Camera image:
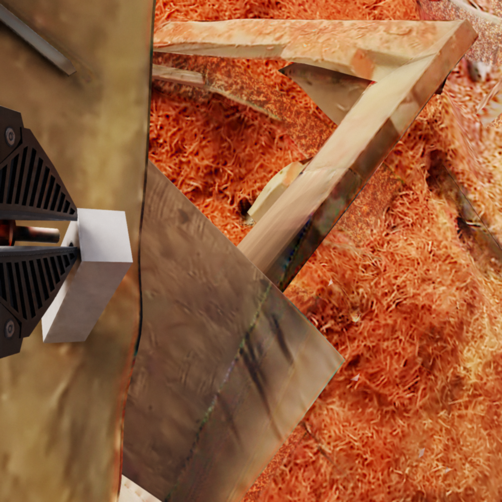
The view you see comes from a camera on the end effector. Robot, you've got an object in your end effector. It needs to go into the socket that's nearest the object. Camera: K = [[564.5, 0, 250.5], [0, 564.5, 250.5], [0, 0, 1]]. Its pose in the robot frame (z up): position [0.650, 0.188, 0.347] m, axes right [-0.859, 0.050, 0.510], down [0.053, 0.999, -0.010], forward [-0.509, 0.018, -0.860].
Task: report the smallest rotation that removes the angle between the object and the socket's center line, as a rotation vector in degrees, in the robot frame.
[1, 8, 0]

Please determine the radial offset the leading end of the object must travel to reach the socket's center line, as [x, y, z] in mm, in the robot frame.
[0.6, 7.0, 4.4]

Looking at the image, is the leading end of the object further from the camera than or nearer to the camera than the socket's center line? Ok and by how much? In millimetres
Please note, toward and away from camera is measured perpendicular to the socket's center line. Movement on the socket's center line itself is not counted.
Further, 5 mm

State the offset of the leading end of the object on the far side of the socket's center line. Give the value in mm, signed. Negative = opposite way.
5

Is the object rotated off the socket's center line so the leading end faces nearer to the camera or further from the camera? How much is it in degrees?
Further, 8°

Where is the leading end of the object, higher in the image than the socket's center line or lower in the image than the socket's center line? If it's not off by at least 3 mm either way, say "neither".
Higher

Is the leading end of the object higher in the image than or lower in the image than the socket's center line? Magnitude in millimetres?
Higher, 7 mm

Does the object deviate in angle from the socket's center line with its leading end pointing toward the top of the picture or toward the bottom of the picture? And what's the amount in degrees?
0°

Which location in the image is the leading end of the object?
(57, 236)

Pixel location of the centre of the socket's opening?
(70, 254)

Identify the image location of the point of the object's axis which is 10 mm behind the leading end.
(31, 235)

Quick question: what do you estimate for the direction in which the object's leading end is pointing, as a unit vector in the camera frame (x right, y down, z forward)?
[0.78, 0.03, 0.62]

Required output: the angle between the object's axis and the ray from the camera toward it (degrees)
70°

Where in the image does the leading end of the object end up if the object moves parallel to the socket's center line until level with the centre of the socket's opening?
(68, 236)

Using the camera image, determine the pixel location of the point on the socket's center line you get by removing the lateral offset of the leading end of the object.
(59, 254)
